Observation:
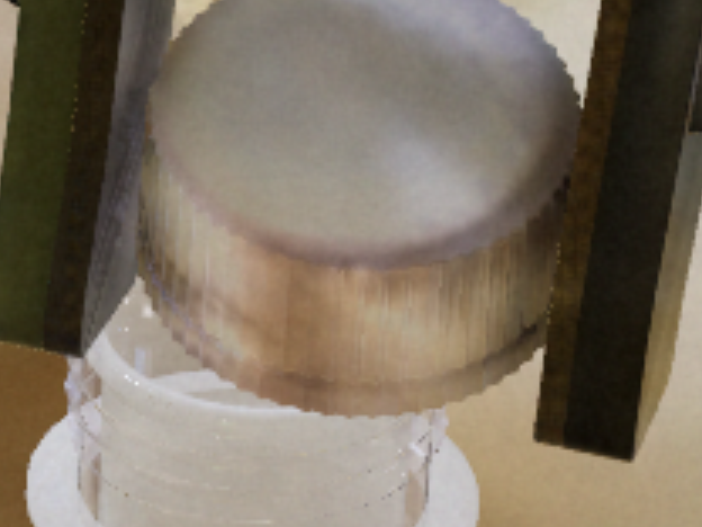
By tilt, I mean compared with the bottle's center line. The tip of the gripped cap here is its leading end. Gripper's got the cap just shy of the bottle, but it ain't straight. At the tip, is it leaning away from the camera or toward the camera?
Away
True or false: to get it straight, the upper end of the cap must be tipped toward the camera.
False
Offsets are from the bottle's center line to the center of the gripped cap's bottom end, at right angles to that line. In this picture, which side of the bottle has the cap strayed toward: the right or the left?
It has strayed toward the right.
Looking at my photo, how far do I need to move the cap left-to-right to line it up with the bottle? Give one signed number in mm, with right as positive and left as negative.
-6.4 mm
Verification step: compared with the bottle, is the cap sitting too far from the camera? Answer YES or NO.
NO
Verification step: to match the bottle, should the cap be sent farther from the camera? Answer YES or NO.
YES
